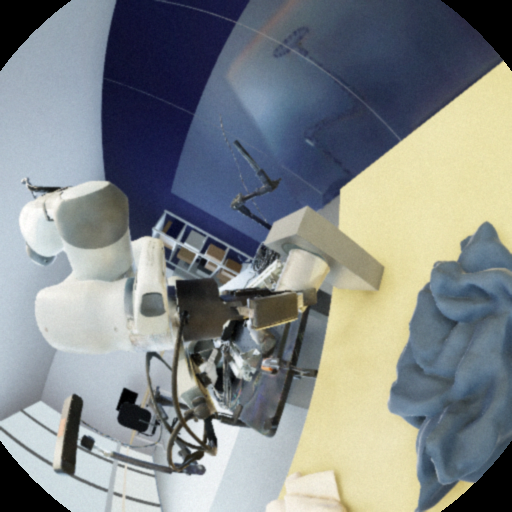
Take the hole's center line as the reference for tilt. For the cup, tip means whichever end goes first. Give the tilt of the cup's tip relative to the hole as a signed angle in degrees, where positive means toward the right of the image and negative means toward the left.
+5°

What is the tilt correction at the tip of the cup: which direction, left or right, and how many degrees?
Left, 5°

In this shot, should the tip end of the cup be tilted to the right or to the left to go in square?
It should be tilted to the left.

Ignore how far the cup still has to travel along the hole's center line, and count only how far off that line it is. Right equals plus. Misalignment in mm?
10 mm

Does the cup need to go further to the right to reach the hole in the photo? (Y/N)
N

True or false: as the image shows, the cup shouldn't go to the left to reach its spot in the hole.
False

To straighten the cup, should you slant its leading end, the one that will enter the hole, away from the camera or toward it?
toward
